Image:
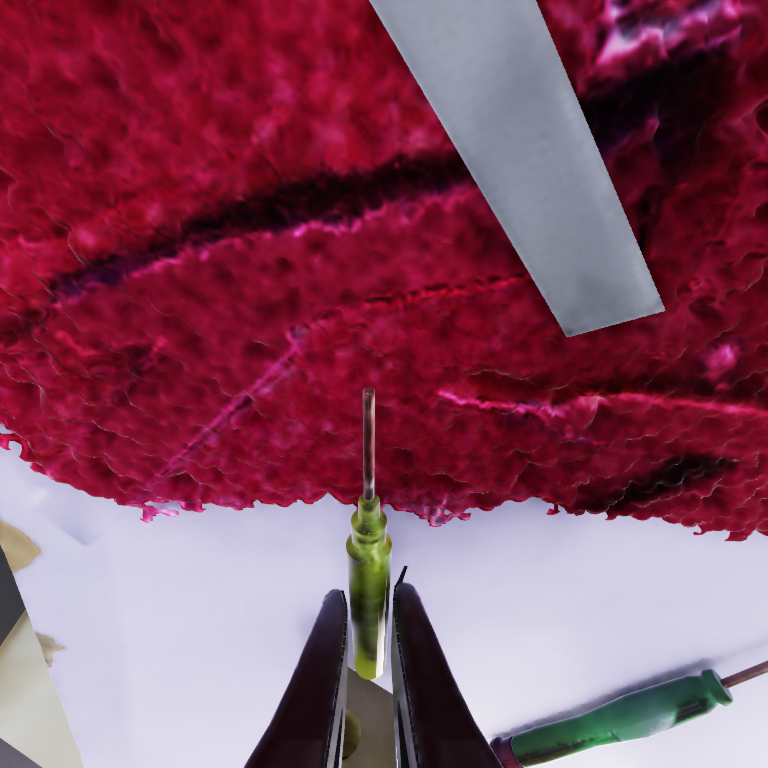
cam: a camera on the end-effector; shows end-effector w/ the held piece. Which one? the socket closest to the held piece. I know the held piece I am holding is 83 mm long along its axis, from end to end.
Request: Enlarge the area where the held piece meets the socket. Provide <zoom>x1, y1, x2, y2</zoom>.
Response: <zoom>220, 508, 480, 768</zoom>
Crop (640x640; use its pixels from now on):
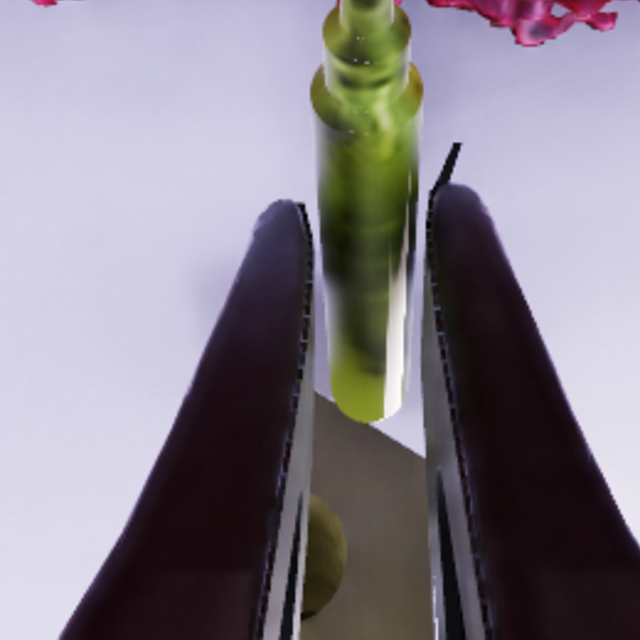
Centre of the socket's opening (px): (289, 555)
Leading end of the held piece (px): (369, 382)
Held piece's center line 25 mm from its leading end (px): (368, 246)
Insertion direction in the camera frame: [0.00, 0.84, 0.55]
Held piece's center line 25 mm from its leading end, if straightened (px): (366, 246)
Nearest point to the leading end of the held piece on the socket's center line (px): (279, 476)
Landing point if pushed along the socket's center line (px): (372, 465)
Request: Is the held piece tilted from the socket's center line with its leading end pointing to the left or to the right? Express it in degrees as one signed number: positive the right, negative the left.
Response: 0
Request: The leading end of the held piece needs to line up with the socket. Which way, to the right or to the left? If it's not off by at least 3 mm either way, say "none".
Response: Left
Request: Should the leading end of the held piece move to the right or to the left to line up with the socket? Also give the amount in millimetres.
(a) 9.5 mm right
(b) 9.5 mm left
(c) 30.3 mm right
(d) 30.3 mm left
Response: b
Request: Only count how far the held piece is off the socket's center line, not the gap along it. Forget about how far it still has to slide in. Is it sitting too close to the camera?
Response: No
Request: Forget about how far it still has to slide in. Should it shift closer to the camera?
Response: Yes
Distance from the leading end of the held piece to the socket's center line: 11.8 mm
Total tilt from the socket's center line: 0°
